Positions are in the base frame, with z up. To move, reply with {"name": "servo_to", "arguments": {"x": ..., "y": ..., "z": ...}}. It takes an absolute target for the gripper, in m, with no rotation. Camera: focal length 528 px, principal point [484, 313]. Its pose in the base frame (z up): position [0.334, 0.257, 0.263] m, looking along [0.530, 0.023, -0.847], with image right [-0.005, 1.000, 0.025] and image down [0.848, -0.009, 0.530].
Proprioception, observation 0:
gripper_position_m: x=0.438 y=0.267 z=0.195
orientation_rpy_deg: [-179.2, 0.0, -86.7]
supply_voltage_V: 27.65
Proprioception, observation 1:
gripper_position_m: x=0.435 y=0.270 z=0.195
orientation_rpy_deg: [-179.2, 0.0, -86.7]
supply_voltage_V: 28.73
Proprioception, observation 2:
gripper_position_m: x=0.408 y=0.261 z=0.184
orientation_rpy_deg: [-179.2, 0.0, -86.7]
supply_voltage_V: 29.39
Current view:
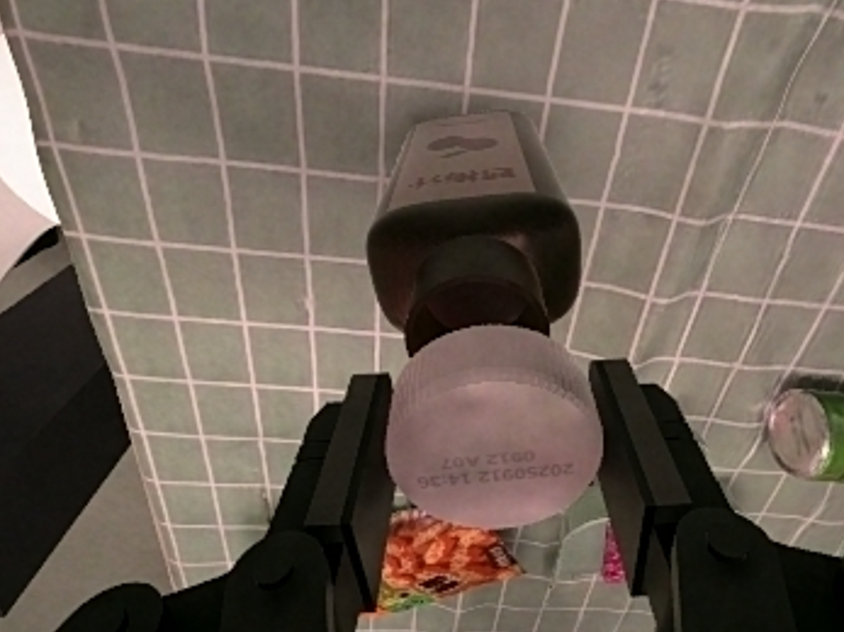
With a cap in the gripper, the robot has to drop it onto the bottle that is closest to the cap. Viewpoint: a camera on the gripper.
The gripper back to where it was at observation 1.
{"name": "servo_to", "arguments": {"x": 0.435, "y": 0.270, "z": 0.195}}
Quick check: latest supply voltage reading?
29.39 V
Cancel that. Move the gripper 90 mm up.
{"name": "servo_to", "arguments": {"x": 0.408, "y": 0.261, "z": 0.274}}
